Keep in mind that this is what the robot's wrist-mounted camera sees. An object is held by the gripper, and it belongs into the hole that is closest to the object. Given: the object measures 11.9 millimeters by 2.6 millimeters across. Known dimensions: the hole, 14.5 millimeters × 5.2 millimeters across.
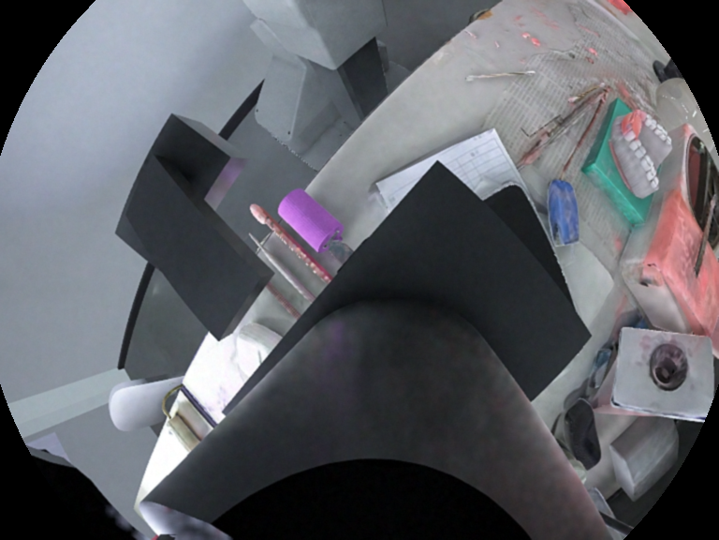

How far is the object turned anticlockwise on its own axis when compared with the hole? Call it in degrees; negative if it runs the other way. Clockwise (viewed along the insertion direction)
-9

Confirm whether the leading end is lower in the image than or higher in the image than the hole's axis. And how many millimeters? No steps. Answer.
1.6 mm lower

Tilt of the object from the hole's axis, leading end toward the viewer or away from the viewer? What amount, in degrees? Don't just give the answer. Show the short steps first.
If it were straight, the object would be seen about 74° from end-on
It's seen about 73° from end-on
Its back end leans 74 - 73 = 1° toward the viewer, so its leading end points away from the viewer
Answer: 1° away

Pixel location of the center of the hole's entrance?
[331, 239]

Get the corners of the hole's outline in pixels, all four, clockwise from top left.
[336, 231], [339, 231], [325, 247], [323, 247]

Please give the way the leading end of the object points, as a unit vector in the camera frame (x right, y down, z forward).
[-0.72, -0.68, 0.14]

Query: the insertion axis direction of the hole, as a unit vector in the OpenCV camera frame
[-0.72, -0.68, 0.13]

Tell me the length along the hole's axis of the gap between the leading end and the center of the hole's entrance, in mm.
2.5

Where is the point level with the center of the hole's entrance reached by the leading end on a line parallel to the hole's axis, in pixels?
[328, 239]

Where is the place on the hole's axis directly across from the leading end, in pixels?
[333, 241]
